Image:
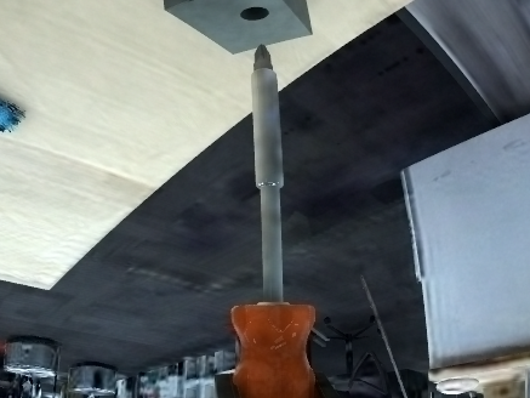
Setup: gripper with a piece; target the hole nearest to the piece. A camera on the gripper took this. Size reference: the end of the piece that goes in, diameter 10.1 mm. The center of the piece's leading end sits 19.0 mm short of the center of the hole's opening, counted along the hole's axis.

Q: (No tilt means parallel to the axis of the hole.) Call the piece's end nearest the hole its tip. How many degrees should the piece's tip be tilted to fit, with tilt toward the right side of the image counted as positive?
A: -3°
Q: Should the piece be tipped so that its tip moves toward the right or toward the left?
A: Its tip should move toward the left.
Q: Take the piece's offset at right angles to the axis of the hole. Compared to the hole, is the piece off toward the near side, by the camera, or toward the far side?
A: Toward the near side, 5.5 mm.
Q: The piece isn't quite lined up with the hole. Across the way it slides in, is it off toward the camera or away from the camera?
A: toward
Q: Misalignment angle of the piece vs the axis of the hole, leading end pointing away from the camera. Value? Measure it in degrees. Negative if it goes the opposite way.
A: 8
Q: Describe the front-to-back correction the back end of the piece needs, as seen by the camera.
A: Leaning away from the camera
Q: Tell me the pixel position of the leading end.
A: [261, 45]
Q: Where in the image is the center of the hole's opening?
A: [254, 13]
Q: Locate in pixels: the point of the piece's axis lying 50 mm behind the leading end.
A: [268, 158]
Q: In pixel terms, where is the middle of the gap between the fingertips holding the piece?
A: [269, 396]
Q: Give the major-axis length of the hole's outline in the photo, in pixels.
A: 29 px
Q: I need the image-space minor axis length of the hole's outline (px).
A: 13 px
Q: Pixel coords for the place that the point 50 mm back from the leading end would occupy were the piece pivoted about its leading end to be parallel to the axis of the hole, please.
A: [276, 162]
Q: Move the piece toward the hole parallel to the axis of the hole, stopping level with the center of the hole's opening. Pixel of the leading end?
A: [255, 7]
